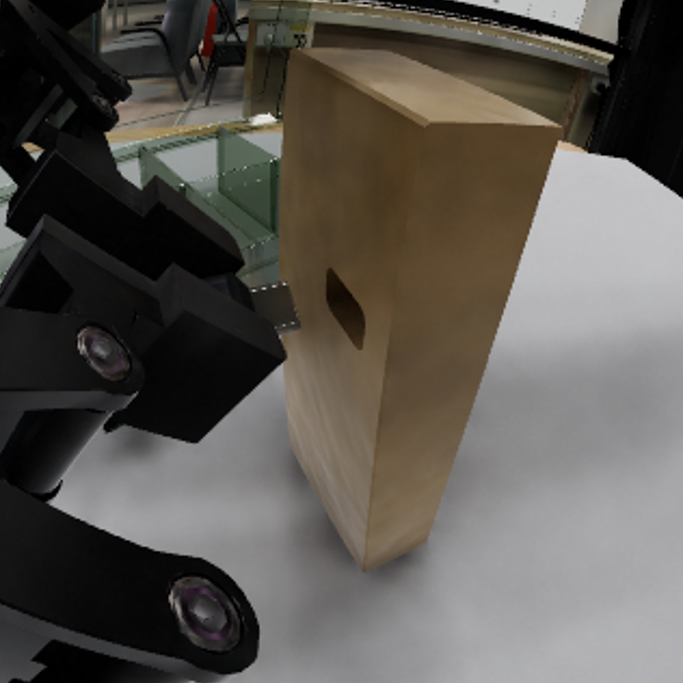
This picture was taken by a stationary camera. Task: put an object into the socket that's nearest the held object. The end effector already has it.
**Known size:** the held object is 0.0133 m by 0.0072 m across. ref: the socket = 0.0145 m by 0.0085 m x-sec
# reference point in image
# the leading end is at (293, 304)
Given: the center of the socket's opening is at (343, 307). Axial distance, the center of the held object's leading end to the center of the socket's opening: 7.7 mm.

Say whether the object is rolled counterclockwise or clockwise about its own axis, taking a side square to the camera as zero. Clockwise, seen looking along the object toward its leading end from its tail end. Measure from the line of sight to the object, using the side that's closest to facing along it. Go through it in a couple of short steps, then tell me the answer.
Across its leading end, its midline runs from (285, 280) to (301, 329)
Square to the camera, that would run from (287, 278) to (299, 330)
So it's rolled about 19° counterclockwise
So: Counterclockwise

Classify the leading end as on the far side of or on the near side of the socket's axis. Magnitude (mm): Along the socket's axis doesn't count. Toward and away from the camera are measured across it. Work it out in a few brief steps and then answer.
Leading end at (293, 304), socket at (343, 307)
Gap along the axis ≈ 7.7 mm
Pushed straight in, it lands at (337, 294)
Its miss has a component of 3.2 px to the far side
Scale that way ≈ 2.21 px/mm
Offset = 3.2 / 2.21 = 1.4 mm
So: 1.4 mm to the far side

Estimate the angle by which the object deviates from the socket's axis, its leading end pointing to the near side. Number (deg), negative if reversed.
0

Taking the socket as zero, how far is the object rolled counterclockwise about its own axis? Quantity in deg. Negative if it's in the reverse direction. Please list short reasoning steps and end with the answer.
Across its leading end, its midline runs from (285, 280) to (301, 329)
Matched to the socket, that would run from (284, 289) to (302, 320)
So it's rolled about 32° clockwise
So: -32
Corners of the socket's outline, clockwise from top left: (327, 261), (366, 313), (362, 356), (325, 302)
